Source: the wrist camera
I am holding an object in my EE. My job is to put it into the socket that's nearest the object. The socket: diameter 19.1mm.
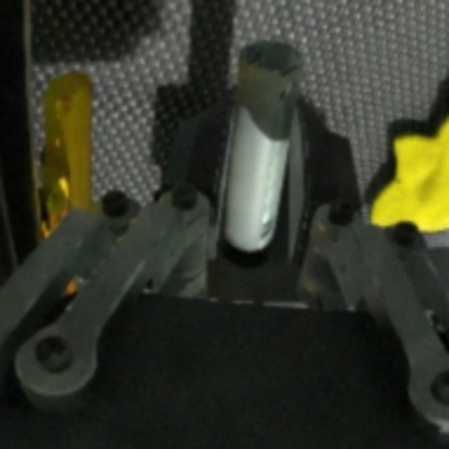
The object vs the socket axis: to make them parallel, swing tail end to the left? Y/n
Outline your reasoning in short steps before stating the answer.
Leading end at (248, 233)
50 mm back along its center line: (263, 120)
If it were straight, that would be at (278, 123)
The difference has a component of 15.3 px to the left
At about 3.37 px/mm, that's 15.3 / 3.37 = 4.5 mm
Its tail end leans asin(4.5 / 50) = 5° that way, so its leading end points to the right
So: No

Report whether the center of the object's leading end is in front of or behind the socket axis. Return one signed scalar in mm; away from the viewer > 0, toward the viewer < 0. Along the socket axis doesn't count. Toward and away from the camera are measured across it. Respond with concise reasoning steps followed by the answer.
Leading end at (248, 233), socket at (246, 246)
Gap along the axis ≈ 1.6 mm
Pushed straight in, it lands at (247, 235)
Its miss has a component of 10.5 px away from the viewer
Scale that way ≈ 2.11 px/mm
Offset = 10.5 / 2.11 = 5.0 mm
So: 5.0

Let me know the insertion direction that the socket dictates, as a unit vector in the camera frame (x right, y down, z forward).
[-0.21, 0.76, 0.62]

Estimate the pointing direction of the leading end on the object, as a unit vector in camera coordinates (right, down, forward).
[-0.12, 0.78, 0.62]
